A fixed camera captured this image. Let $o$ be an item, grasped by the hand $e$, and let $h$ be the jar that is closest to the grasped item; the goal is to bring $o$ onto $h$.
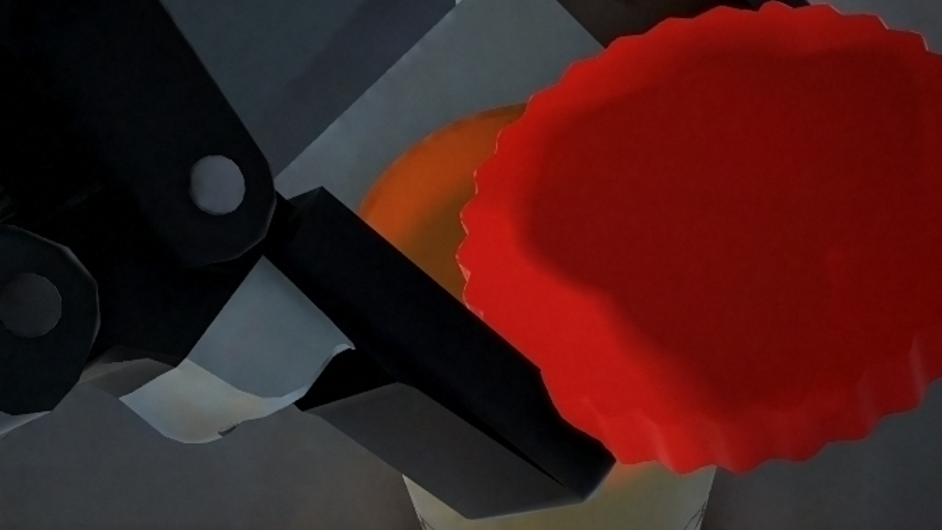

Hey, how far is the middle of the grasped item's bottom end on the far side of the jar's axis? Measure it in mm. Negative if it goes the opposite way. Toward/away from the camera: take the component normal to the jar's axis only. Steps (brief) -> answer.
Lower end at (738, 248), jar at (549, 266)
Gap along the axis ≈ 23.7 mm
Pushed straight on, it lands at (726, 377)
Its miss has a component of 107.4 px closer to the camera
Scale that way ≈ 8.18 px/mm
Offset = 107.4 / 8.18 = 13.1 mm
Answer: -13.1
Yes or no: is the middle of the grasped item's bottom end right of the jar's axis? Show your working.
Lower end at (738, 248), jar at (549, 266)
Gap along the axis ≈ 23.7 mm
Pushed straight on, it lands at (726, 377)
Its miss has a component of 178.8 px right
Scale that way ≈ 9.65 px/mm
Offset = 178.8 / 9.65 = 18.5 mm
Answer: Yes
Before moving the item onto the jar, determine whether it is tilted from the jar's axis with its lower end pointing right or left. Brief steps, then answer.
Lower end at (738, 248)
10 mm back along its center line: (716, 177)
If it were straight, that would be at (743, 186)
The difference has a component of 27.1 px left
At about 11.41 px/mm, that's 27.1 / 11.41 = 2.4 mm
Its tail end leans asin(2.4 / 10) = 14° that way, so its lower end points right
Answer: Right
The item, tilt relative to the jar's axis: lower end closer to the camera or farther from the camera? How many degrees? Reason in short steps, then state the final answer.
Lower end at (738, 248)
10 mm back along its center line: (716, 177)
If it were straight, that would be at (743, 186)
The difference has a component of 10.5 px farther from the camera
At about 9.19 px/mm, that's 10.5 / 9.19 = 1.1 mm
Its tail end leans asin(1.1 / 10) = 6° that way, so its lower end points closer to the camera
Answer: Closer, 6°
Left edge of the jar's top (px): (338, 263)
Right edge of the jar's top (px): (765, 269)
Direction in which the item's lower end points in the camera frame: [0.31, 0.64, 0.70]
